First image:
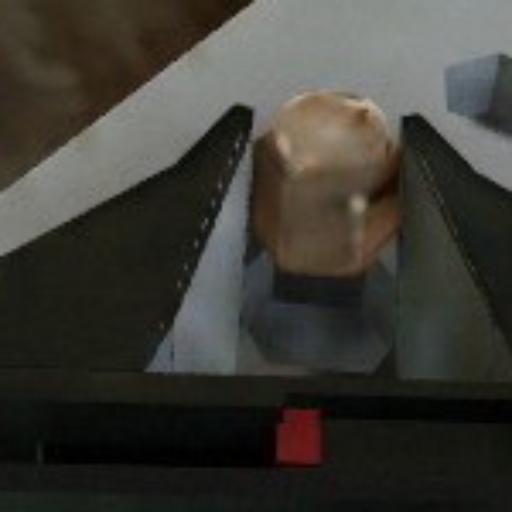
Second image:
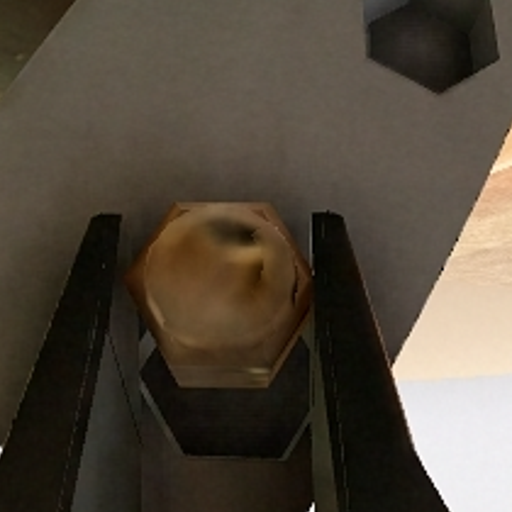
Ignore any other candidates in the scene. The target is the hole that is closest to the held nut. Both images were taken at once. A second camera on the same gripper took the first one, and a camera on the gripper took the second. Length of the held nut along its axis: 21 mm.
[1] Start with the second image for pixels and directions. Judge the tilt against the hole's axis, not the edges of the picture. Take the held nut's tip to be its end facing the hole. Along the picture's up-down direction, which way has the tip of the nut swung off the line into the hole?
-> Downward
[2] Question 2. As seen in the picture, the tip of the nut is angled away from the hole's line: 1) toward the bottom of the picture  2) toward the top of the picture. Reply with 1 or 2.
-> 1
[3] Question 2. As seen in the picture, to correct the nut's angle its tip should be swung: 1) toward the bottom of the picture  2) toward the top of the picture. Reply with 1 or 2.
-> 2
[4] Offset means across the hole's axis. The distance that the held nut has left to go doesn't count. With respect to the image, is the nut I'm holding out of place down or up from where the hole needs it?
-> up
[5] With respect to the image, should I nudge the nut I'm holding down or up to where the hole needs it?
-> down
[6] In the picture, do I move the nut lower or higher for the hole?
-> Move it lower in the picture.
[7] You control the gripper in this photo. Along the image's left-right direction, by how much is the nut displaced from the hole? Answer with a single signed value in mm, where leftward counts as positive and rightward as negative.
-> +0.7 mm
